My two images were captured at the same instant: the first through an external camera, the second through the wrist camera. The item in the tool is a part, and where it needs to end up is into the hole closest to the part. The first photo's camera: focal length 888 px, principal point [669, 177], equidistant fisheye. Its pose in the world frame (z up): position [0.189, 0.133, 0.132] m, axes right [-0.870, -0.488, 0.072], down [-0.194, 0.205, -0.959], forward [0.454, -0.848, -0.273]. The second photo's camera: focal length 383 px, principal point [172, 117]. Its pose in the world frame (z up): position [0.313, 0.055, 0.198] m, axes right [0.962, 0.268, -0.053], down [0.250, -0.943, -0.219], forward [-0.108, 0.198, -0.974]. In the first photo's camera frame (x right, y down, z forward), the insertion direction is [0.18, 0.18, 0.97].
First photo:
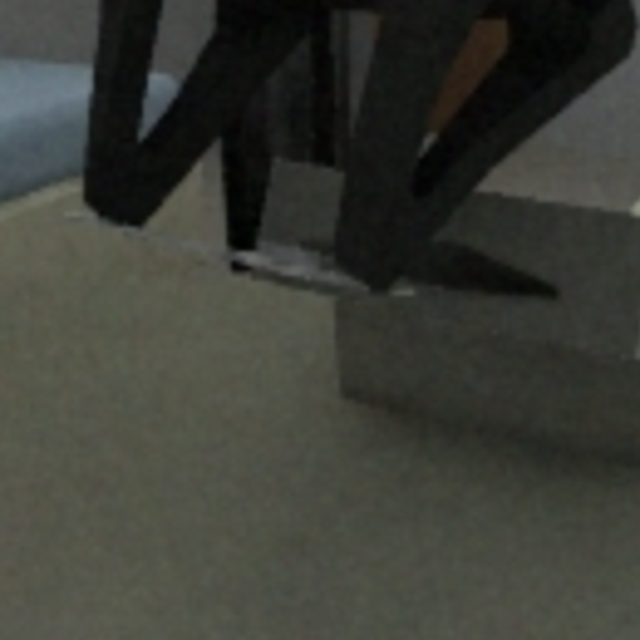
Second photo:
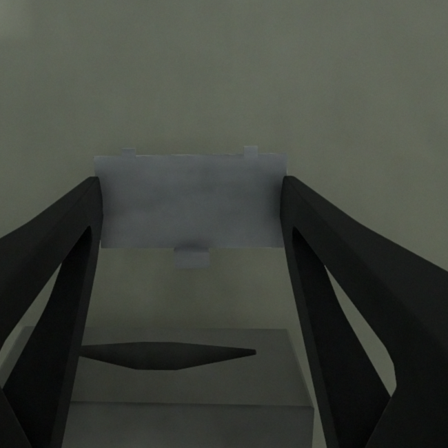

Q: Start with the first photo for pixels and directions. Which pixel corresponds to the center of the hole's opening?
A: [421, 259]
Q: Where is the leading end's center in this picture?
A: [296, 262]
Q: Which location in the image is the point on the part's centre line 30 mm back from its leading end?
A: [197, 241]
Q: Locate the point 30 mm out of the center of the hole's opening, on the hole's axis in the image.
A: [350, 243]
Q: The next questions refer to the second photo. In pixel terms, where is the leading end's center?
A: [191, 264]
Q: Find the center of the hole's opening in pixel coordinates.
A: [157, 355]
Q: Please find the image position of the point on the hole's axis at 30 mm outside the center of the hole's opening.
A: [153, 272]
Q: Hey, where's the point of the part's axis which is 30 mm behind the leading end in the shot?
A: [189, 175]
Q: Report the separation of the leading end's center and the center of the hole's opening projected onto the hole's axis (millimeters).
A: 29.2 mm
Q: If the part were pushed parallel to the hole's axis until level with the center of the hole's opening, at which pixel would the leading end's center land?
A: [193, 342]
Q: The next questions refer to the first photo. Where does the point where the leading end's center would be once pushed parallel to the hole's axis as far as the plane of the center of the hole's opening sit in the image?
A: [371, 275]
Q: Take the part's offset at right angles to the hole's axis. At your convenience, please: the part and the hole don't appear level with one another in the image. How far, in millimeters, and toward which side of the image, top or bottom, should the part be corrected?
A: Toward the top, 5.4 mm
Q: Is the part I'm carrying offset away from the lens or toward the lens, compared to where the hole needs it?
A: It's offset away from the lens.
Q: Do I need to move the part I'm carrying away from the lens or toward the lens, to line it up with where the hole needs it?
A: I need to move it toward the lens.
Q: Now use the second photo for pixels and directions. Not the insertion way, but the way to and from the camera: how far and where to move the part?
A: 4.8 mm closer to the camera
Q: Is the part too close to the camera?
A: No.
